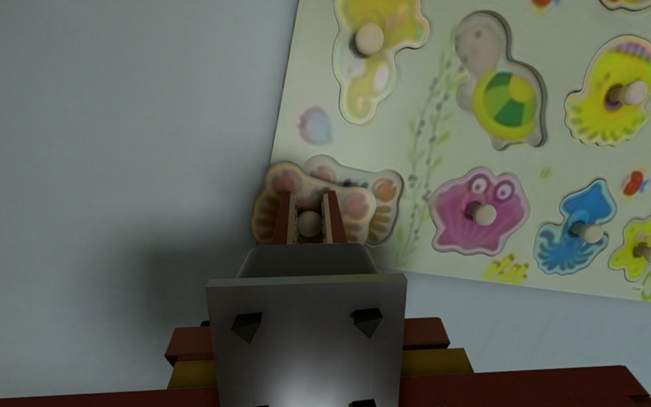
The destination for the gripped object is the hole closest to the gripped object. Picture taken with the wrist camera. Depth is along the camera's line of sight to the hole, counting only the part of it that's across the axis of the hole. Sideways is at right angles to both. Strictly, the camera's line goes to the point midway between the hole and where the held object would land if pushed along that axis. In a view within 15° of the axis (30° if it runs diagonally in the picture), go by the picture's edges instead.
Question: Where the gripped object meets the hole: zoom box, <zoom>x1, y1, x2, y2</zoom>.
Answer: <zoom>70, 20, 420, 370</zoom>
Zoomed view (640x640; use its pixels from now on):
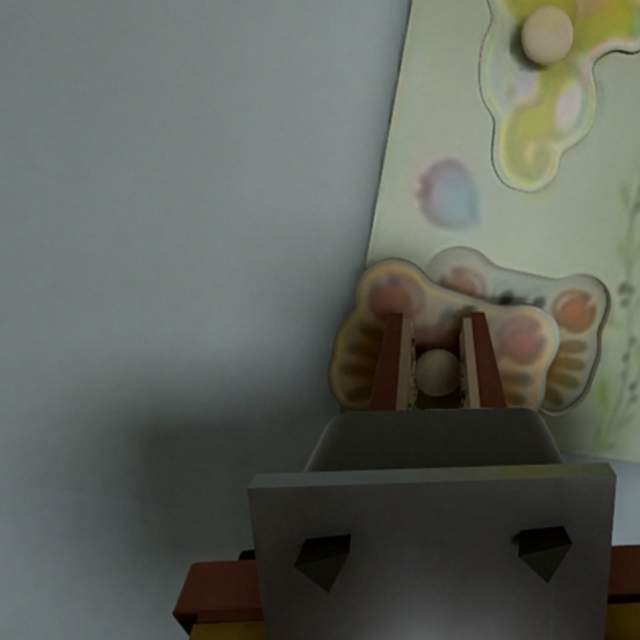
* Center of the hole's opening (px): (510, 335)
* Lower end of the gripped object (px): (444, 356)
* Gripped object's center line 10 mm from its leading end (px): (445, 367)
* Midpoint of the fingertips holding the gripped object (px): (437, 350)
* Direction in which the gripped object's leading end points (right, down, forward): [-0.06, -0.24, 0.97]
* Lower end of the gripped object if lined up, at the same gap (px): (514, 340)
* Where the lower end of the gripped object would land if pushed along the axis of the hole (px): (442, 350)
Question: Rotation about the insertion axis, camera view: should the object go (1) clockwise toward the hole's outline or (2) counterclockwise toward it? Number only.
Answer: 2
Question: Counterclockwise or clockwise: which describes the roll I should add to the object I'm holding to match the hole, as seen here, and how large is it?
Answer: Counterclockwise, 5.6°.
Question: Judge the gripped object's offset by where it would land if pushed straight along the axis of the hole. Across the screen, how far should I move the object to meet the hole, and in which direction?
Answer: 19.1 mm to the right
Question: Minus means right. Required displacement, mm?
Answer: -19.1 mm
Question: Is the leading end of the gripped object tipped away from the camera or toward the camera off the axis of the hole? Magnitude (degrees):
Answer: 4.3° away
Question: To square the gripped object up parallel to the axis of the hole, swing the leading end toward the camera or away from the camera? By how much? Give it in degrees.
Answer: 4.3° toward
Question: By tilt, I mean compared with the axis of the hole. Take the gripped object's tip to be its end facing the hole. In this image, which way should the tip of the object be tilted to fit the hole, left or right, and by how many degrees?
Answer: Left, 3.5 degrees
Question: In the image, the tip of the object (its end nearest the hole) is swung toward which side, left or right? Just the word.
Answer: right
